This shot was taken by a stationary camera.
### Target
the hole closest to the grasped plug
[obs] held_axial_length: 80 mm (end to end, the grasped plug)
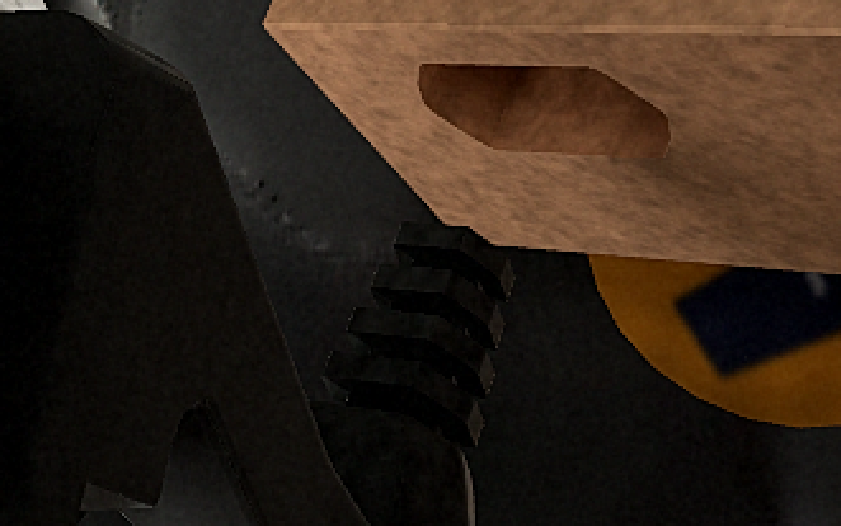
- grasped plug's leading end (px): [458, 250]
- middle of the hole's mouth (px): [541, 110]
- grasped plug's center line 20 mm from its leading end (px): [381, 457]
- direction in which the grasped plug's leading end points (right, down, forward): [0.35, -0.80, 0.49]
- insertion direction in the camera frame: [0.36, -0.80, 0.48]
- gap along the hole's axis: 15.8 mm
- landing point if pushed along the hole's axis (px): [514, 101]
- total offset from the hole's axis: 2.6 mm
